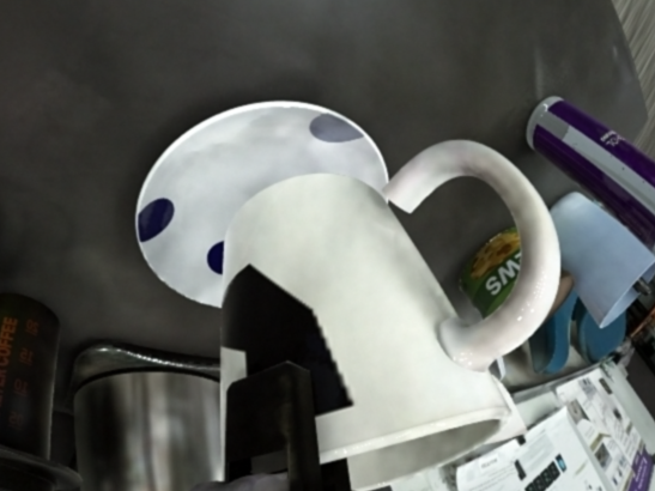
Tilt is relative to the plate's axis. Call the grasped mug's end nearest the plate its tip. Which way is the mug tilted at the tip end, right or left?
Right
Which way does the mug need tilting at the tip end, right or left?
Left
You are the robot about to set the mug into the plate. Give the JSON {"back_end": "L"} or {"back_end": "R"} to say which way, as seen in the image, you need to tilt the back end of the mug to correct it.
{"back_end": "R"}
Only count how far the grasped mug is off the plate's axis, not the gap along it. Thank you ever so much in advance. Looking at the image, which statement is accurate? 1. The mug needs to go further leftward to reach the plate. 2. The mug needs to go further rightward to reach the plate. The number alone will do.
1
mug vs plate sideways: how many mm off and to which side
15.6 mm, right
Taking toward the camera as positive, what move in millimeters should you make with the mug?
-9.2 mm
